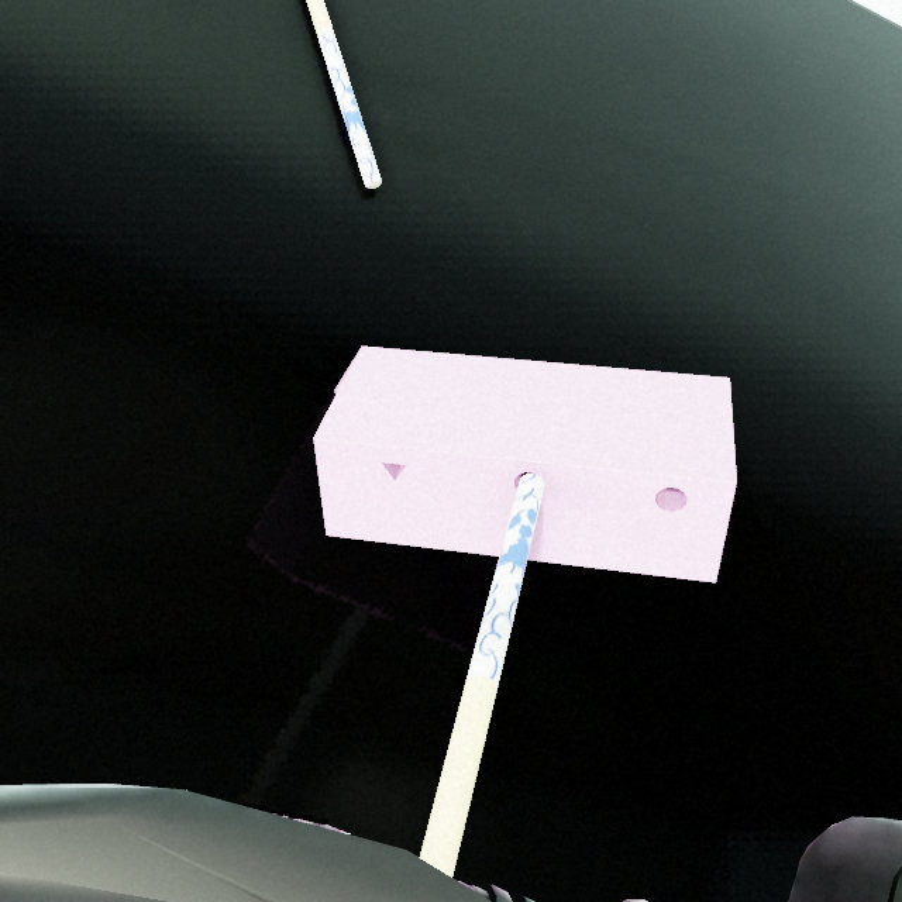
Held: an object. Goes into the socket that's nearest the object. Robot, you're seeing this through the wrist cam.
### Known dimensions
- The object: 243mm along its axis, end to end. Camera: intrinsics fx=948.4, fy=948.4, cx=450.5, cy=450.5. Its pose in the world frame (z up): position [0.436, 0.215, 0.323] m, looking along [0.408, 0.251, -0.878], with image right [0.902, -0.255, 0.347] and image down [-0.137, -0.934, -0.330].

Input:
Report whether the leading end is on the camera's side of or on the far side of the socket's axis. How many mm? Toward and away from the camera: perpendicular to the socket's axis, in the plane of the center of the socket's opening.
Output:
Camera's side, 2.2 mm
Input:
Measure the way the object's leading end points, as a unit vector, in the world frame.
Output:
[0.60, 0.69, -0.41]
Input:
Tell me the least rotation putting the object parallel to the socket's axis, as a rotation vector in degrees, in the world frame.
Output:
[0, 1, 1]
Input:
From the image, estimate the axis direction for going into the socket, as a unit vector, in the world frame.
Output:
[0.58, 0.70, -0.42]
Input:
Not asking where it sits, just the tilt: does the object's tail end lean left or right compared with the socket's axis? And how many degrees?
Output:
Left, 2 degrees
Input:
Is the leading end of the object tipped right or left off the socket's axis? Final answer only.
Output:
Right
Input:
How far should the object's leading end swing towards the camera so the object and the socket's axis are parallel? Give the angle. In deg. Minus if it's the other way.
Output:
0
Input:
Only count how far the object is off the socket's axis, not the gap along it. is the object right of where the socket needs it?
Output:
yes
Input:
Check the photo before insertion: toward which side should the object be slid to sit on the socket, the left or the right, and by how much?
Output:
The left, 0.8 mm
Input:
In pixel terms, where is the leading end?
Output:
(532, 481)
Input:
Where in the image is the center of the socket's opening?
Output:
(529, 484)
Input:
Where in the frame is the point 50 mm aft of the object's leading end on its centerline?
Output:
(501, 606)
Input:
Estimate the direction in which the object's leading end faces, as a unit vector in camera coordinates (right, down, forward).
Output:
[0.22, -0.59, 0.78]
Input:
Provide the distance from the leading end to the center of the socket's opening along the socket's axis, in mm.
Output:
1.2 mm
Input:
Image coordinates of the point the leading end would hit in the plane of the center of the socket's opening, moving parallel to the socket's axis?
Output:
(533, 479)
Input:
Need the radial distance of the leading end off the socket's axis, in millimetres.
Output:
2.3 mm
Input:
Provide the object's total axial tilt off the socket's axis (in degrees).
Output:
2 degrees
